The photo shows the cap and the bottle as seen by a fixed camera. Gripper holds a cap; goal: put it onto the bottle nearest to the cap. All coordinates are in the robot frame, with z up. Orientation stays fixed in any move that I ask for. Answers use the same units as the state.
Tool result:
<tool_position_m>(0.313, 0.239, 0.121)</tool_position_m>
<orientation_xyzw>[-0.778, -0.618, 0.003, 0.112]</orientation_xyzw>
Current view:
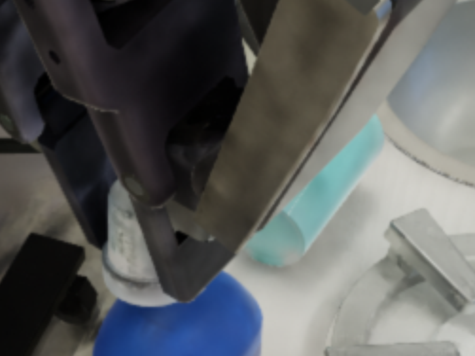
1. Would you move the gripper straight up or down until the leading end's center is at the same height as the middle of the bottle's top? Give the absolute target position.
(0.313, 0.239, 0.114)
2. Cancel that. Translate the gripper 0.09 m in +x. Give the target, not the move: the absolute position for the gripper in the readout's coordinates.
(0.403, 0.239, 0.121)
